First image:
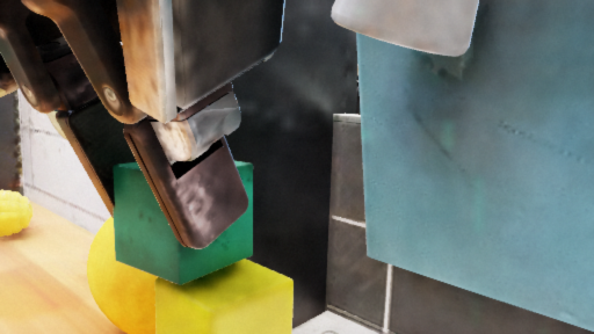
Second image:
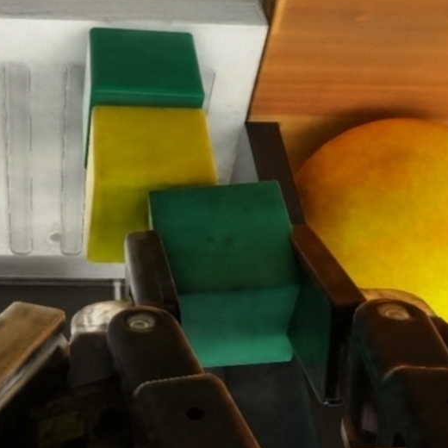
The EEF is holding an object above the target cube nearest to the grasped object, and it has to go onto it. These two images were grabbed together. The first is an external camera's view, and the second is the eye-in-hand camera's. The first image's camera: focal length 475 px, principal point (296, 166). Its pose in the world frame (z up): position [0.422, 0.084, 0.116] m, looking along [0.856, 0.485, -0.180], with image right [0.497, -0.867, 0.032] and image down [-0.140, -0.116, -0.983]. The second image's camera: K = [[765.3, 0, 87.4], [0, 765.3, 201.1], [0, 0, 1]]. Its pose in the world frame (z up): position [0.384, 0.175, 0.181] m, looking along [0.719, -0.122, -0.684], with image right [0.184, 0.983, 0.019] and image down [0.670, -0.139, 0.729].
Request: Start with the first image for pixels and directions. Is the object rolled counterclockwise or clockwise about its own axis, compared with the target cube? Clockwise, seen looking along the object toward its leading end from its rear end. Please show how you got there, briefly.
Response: Across its leading end, its midline runs from (145, 273) to (220, 246)
Matched to the target cube, that would run from (141, 271) to (224, 247)
So it's rolled about 8° counterclockwise
Answer: counterclockwise
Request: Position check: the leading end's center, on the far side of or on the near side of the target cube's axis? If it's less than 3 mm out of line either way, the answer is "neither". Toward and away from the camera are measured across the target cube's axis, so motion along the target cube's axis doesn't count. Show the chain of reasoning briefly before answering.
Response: The first image: leading end at (185, 258), target cube at (225, 276)
The second image: leading end at (210, 226), target cube at (149, 228)
Let g be the gap along the axis, d the offset away from the first image's camera, and s the offset to the right in the first image
s ≈ -11.5 mm
In the first image it looks 5.7 mm out along the axis: 0.92 g + 0.4 d + 0.02 s = 5.7
In the second image it looks 14.4 mm across the axis (right is positive): 0.7 d - 0.72 s = 14.4
Solving: g = 2.6 mm, d = 8.7 mm
Answer: far side
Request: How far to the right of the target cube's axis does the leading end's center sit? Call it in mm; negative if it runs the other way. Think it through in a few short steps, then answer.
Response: Leading end at (185, 258), target cube at (225, 276)
Gap along the axis ≈ 2.6 mm
Pushed straight on, it lands at (185, 266)
Its miss has a component of 39.3 px left
Scale that way ≈ 3.42 px/mm
Offset = 39.3 / 3.42 = 11.5 mm
Answer: -11.5
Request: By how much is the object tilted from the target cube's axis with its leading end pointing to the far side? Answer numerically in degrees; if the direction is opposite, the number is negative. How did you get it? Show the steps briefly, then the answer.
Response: If it were straight, the object would be seen about 69° from end-on
It's seen about 70° from end-on
Its rear end leans 70 - 69 = 1° to the far side, so its leading end points to the near side
Answer: -1
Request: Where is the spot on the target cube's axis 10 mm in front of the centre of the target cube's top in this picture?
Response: (225, 244)
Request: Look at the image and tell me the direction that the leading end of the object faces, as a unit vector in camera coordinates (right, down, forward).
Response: [-0.02, 0.99, 0.17]
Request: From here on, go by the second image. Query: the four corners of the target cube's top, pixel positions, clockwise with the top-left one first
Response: (94, 185), (219, 188), (198, 267), (86, 265)
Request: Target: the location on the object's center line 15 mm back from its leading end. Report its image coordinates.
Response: (220, 277)
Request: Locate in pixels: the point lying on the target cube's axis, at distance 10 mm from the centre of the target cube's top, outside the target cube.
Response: (152, 261)
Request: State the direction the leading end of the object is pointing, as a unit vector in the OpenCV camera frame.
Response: [-0.04, -0.73, 0.68]
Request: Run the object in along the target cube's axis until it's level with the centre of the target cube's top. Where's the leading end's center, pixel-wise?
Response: (208, 218)
